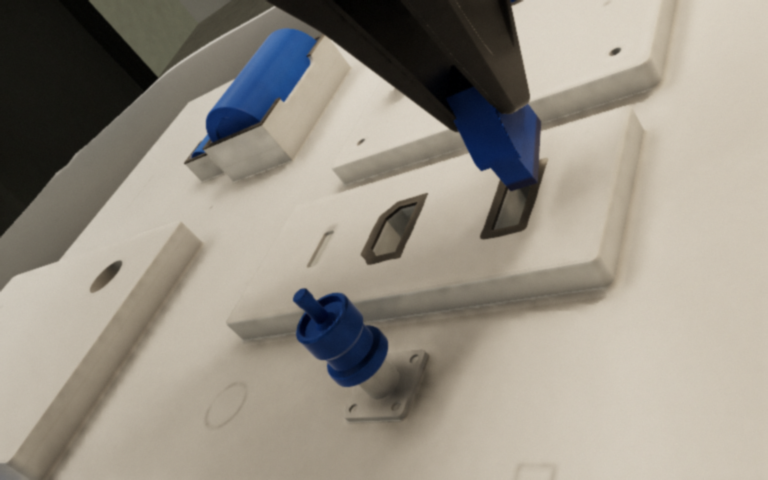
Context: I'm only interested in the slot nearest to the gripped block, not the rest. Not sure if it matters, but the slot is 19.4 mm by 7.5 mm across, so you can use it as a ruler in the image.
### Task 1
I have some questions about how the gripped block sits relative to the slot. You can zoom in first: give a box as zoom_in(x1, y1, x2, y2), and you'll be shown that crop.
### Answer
zoom_in(430, 80, 680, 330)
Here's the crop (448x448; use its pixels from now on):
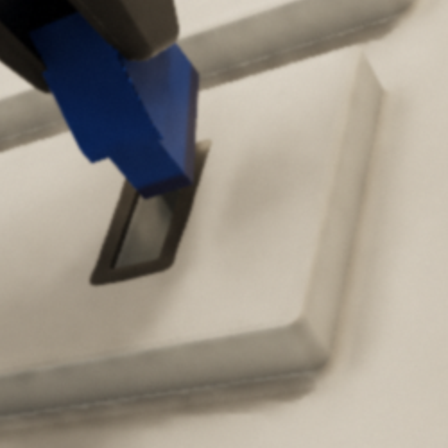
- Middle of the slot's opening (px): [150, 211]
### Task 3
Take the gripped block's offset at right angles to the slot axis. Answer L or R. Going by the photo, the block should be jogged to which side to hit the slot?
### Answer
L
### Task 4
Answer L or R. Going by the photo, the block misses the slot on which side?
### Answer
R
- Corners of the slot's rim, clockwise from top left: [143, 168], [192, 155], [159, 258], [107, 270]
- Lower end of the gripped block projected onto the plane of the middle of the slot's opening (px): [210, 194]
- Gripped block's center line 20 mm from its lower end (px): [88, 27]
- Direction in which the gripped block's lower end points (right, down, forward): [0.59, 0.55, 0.59]
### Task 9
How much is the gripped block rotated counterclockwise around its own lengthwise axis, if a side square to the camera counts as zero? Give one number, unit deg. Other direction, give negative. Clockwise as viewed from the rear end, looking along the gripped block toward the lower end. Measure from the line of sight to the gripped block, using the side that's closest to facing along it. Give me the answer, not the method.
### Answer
-28.7
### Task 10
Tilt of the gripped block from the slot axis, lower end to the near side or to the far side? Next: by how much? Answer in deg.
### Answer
Far side, 8.9°
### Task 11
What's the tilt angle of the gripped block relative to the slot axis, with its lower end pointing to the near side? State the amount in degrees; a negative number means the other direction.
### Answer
-8.9
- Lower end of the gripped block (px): [172, 135]
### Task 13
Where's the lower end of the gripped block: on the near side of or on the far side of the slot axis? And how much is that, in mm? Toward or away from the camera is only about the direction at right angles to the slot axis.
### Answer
Near side, 4.3 mm
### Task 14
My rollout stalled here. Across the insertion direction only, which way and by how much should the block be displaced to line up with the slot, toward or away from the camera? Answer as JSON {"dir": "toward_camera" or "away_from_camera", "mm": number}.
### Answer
{"dir": "away_from_camera", "mm": 4.3}
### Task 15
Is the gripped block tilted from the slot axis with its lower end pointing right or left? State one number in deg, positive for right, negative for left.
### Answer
3.9
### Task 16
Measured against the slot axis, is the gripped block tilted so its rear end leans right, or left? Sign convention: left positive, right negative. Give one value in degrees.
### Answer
3.9
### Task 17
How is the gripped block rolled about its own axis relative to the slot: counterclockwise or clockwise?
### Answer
Counterclockwise
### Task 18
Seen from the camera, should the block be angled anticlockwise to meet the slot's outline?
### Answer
No
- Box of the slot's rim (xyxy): [107, 155, 192, 270]
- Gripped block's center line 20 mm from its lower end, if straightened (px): [91, 10]
